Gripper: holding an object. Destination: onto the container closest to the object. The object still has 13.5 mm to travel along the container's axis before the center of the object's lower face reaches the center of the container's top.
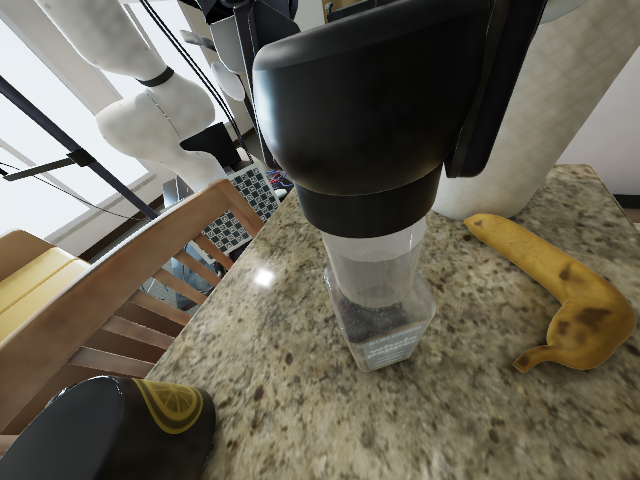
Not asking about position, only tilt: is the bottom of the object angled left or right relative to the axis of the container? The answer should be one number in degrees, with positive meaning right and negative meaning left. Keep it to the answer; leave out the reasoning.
-1
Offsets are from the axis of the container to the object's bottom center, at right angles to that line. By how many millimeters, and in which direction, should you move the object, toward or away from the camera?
1.9 mm toward the camera
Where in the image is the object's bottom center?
x=362, y=190
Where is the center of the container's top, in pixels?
x=369, y=220
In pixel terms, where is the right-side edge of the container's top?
x=425, y=215
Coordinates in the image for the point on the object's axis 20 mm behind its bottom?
x=359, y=134
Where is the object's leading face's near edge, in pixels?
x=365, y=239
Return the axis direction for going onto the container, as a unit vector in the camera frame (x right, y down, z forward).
[0.23, 0.65, 0.73]
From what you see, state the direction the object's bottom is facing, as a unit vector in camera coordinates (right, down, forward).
[0.21, 0.65, 0.73]
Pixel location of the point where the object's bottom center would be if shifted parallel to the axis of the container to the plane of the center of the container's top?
x=364, y=217
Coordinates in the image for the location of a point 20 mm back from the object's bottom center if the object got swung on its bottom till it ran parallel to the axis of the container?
x=358, y=134
